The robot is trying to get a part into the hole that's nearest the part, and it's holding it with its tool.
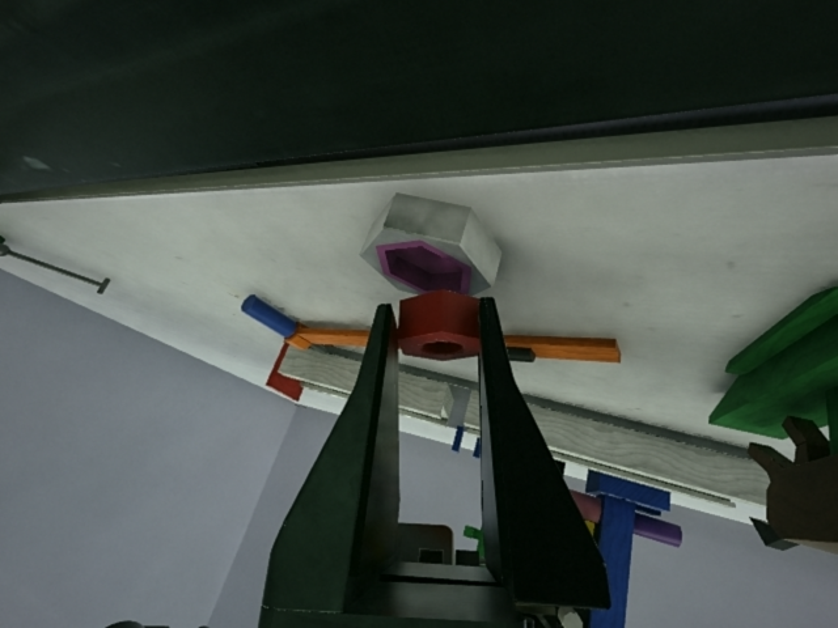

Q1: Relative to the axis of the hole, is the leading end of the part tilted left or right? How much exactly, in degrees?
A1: Left, 15°
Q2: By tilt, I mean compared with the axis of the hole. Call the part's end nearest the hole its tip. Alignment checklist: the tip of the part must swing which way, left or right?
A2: right
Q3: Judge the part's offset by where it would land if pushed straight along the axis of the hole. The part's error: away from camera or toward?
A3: Toward the camera.
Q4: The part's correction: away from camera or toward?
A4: Away from the camera.
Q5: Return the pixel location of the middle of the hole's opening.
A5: [423, 270]
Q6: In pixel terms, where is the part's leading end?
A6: [442, 309]
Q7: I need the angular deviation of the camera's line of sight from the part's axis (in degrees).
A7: 67°
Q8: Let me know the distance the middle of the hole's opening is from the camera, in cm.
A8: 15.0 cm
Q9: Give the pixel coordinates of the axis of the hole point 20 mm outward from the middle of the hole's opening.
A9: [407, 319]
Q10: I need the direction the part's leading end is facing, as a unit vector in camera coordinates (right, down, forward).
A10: [0.03, -0.93, 0.38]
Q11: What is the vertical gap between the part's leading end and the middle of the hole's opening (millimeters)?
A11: 15 mm
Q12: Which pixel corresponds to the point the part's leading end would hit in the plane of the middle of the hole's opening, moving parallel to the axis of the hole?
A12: [453, 272]
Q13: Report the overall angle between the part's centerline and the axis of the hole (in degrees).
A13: 15°
